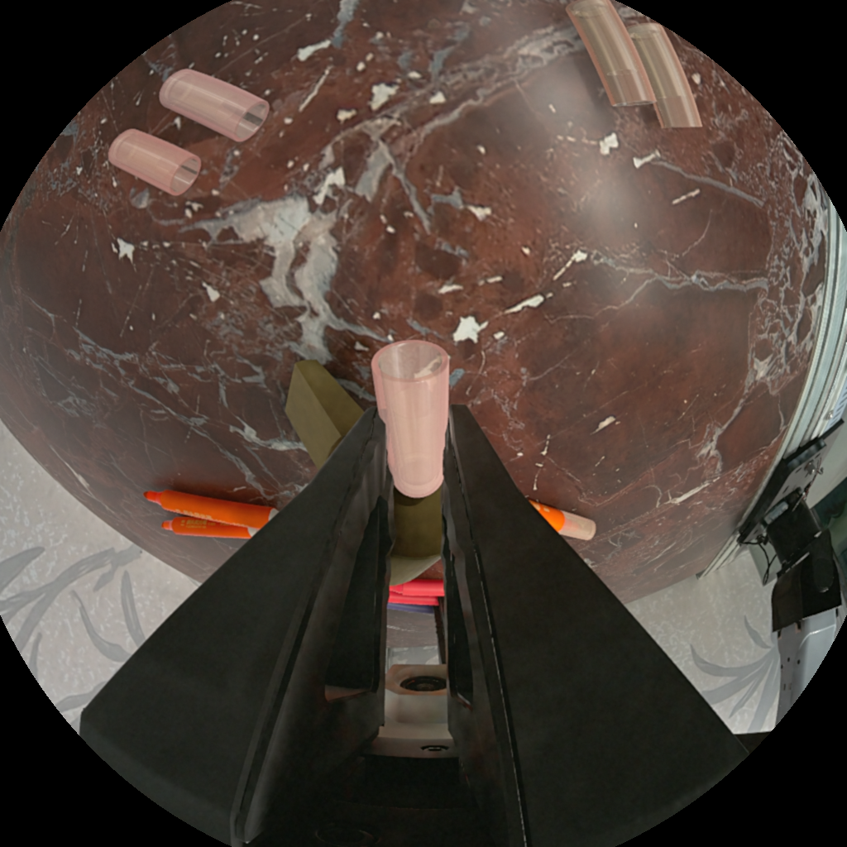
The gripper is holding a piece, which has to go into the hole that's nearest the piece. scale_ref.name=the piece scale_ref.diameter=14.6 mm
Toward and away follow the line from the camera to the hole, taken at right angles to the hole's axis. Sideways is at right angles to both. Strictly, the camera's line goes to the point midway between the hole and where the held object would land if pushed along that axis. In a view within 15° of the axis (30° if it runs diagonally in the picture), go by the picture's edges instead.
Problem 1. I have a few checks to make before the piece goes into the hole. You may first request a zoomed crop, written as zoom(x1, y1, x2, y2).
zoom(330, 320, 610, 600)
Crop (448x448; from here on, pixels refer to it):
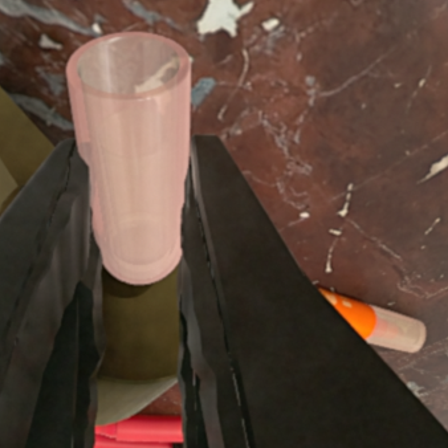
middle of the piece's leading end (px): [140, 247]
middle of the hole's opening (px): [118, 261]
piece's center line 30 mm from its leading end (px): [130, 101]
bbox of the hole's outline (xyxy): [78, 227, 156, 298]
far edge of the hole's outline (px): [135, 237]
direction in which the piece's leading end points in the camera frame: [0.03, 0.70, 0.71]
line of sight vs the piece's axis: 35.8°
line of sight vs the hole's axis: 41.4°
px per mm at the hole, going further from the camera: 4.1
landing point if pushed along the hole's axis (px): [118, 277]
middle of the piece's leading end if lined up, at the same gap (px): [139, 230]
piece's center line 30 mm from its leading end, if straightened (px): [236, 113]
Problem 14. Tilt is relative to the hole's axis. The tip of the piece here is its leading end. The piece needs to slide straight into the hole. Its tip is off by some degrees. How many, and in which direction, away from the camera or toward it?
14.9 degrees, away from the camera.
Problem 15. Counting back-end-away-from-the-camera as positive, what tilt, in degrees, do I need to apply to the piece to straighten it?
14.9 degrees
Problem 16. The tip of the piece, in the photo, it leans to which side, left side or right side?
right
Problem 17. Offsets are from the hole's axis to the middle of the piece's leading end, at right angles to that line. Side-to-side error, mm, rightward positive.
1.8 mm
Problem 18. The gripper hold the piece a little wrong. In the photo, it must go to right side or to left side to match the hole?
Left side
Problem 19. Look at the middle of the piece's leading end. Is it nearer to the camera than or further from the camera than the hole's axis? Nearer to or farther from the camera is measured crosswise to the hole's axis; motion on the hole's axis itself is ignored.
nearer
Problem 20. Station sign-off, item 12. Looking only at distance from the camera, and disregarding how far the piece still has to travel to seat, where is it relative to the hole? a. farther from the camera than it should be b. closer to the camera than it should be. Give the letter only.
b
